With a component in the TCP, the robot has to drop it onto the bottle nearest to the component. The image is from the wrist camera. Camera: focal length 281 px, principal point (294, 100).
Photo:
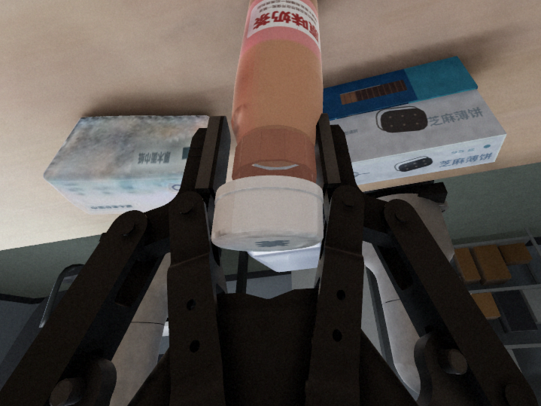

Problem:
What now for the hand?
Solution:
Tilt the component's rear end 7° toward the viewer, pivoting on its leading end. Move the component 2 mm to the right and 3 mm away from the viewer. Then guide it straight on.
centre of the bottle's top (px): (274, 181)
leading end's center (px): (270, 194)
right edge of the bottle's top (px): (317, 181)
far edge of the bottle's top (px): (274, 199)
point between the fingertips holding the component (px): (270, 133)
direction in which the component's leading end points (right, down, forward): [-0.03, -0.81, 0.58]
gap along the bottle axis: 7 mm
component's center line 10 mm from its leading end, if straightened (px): (269, 220)
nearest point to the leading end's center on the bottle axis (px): (274, 197)
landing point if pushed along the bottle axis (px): (270, 178)
